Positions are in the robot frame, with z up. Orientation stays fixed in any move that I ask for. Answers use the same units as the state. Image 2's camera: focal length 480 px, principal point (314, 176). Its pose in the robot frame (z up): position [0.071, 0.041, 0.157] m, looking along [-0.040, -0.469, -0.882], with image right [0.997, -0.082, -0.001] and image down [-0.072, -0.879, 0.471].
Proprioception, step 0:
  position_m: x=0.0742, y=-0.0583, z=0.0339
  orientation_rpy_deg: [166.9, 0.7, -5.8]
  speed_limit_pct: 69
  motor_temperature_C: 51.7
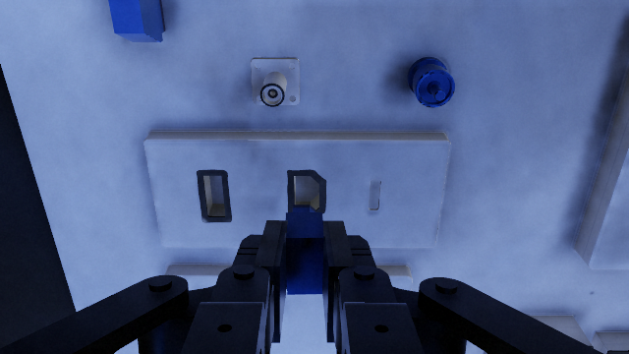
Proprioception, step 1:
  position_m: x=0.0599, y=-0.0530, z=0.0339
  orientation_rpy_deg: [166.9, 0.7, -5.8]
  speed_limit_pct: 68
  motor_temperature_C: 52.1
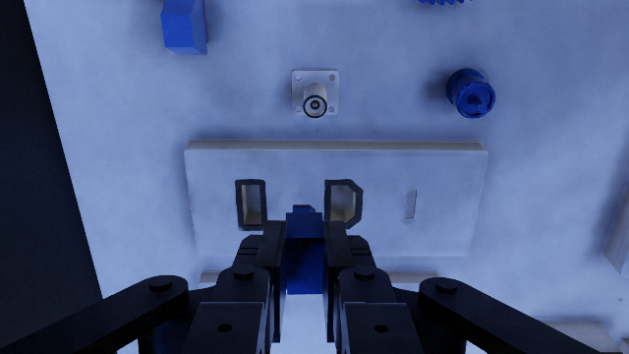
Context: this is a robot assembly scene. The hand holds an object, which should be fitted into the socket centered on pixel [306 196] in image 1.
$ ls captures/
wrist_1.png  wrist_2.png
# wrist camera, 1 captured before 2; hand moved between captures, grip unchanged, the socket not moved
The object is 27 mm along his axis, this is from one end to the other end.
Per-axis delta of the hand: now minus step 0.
x=-0.0143, y=0.0053, z=0.0000
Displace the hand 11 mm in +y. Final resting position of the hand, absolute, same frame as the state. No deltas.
x=0.0599, y=-0.0420, z=0.0339
